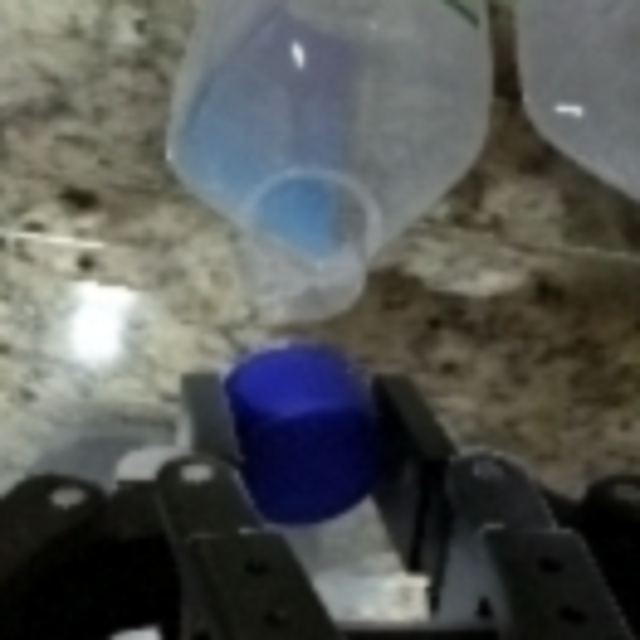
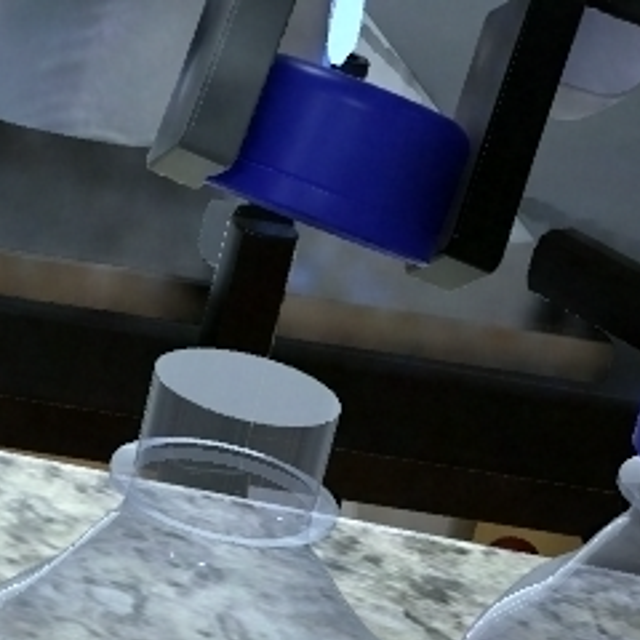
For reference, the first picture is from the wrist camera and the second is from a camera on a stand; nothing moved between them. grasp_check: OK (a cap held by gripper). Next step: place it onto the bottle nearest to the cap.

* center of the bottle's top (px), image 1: [301, 279]
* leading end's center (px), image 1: [290, 411]
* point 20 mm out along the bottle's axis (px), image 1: [292, 354]
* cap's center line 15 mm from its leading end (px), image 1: [301, 461]
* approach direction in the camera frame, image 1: [0.14, -0.81, 0.57]
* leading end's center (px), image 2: [313, 224]
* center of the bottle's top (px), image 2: [247, 386]
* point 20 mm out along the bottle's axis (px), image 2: [283, 244]
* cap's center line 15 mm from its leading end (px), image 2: [356, 113]
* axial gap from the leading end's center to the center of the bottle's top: 26.4 mm
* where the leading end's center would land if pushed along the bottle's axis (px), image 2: [264, 414]
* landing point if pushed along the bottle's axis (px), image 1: [302, 310]
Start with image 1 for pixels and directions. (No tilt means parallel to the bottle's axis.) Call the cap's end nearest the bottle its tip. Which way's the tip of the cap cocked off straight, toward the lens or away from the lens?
Away
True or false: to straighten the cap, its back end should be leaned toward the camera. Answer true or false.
false
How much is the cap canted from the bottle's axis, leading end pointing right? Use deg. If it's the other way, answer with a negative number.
-11
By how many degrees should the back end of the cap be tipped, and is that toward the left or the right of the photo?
11°, toward the left.
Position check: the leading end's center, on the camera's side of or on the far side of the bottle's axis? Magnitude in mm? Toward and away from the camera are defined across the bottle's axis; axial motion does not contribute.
far side, 9.2 mm
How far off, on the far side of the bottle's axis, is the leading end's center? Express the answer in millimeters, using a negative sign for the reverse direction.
9.2
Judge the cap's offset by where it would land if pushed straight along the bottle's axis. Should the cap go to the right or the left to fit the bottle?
It should go to the left.
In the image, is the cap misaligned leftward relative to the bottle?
No
